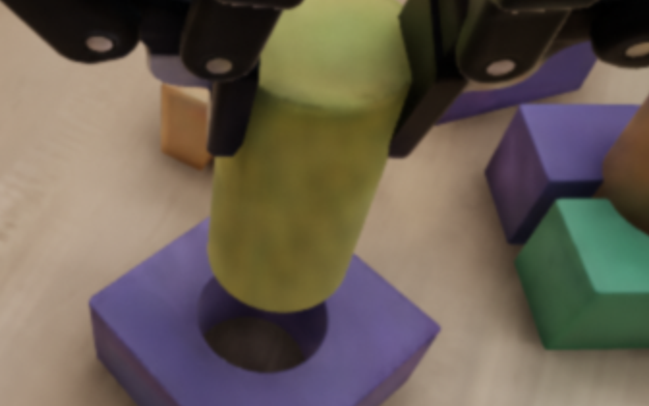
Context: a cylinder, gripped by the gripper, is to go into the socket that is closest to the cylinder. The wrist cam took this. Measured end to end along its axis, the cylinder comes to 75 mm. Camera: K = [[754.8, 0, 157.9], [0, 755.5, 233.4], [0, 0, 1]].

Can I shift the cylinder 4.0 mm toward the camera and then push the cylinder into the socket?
Yes. It's already straight, so go ahead.

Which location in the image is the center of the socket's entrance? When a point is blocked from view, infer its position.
(262, 313)

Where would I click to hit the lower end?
(277, 252)

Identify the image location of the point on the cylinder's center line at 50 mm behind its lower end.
(305, 127)

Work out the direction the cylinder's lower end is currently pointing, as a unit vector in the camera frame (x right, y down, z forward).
[0.01, 0.57, 0.82]

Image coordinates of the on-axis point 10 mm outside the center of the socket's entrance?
(265, 295)

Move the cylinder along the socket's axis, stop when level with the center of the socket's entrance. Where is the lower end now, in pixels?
(265, 302)

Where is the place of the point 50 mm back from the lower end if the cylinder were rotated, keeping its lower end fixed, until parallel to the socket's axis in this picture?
(306, 123)
